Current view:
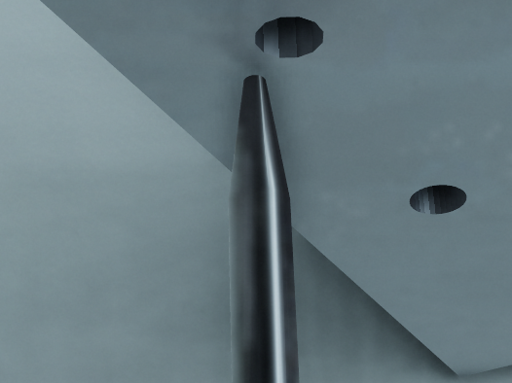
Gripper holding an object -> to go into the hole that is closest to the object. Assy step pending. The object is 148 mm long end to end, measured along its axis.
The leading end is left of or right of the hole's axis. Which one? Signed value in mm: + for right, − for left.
-2.9
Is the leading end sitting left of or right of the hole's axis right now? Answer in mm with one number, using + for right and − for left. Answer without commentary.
-2.9
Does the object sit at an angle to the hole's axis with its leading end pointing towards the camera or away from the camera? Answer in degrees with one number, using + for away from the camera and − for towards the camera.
0
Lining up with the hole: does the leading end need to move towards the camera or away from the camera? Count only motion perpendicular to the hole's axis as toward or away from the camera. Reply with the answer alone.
Towards
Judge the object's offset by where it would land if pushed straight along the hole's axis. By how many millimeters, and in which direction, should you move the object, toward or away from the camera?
3.8 mm toward the camera
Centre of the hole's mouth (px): (289, 37)
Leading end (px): (254, 81)
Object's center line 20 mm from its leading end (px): (262, 309)
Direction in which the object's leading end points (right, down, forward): [-0.03, -0.80, 0.59]
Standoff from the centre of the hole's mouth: 1.4 mm
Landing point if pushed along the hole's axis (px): (254, 67)
